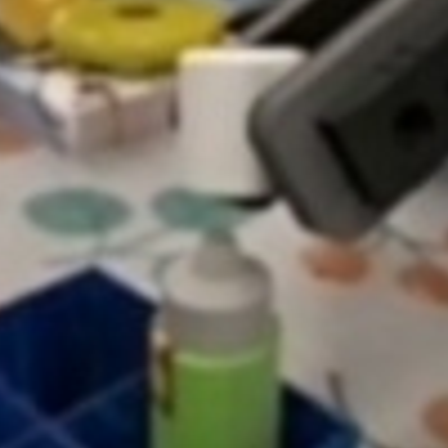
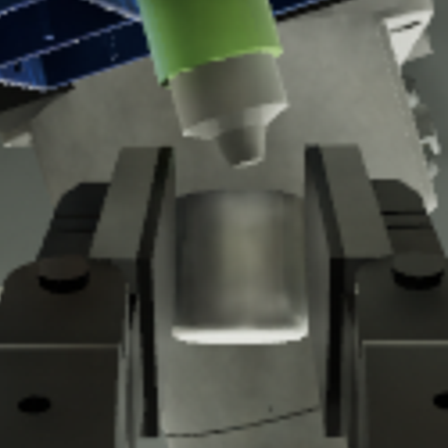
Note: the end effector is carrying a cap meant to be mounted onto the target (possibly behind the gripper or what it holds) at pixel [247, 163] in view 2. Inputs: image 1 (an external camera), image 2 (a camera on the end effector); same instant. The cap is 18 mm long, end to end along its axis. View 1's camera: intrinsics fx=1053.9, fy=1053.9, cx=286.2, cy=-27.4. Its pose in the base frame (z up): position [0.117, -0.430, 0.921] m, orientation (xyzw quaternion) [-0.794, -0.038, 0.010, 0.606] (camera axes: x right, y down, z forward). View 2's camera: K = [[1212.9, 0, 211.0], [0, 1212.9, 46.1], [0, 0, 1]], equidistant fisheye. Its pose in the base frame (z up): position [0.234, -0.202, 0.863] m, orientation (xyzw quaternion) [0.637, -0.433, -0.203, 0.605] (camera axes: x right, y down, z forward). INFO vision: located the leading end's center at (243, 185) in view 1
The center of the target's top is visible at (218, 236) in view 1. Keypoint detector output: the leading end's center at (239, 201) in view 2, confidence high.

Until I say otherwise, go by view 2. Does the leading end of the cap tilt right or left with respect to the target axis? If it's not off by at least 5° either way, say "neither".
right
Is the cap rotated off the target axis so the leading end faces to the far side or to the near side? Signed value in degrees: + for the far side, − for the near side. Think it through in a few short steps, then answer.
If it were straight, the cap would be seen about 87° from end-on
It's seen about 79° from end-on
Its tail end leans 87 - 79 = 8° to the near side, so its leading end points to the far side
Final answer: 8
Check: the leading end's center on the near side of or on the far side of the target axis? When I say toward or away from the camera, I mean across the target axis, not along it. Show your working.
View 2: leading end at (239, 201), target at (247, 163)
View 1: leading end at (243, 185), target at (218, 236)
Let g be the gap along the axis, d the offset away from view 2's camera, and s the offset to the right in view 2
s ≈ -2.5 mm
In view 2 it looks 4.6 mm out along the axis: 1.0 g + 0.09 d = 4.6
In view 1 it looks 3.3 mm across the axis (right is positive): -0.87 d + 0.49 s = 3.3
Solving: g = 5.1 mm, d = -5.2 mm
Final answer: near side
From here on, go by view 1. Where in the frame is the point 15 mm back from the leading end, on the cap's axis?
(244, 76)
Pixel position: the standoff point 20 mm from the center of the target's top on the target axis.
(220, 97)
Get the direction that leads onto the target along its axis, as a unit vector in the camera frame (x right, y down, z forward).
[-0.03, 0.96, 0.27]
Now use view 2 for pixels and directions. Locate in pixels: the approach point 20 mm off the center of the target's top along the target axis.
(286, 302)
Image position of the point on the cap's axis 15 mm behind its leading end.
(239, 313)
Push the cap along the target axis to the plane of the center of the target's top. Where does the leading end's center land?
(228, 165)
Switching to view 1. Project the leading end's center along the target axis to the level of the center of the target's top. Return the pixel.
(242, 218)
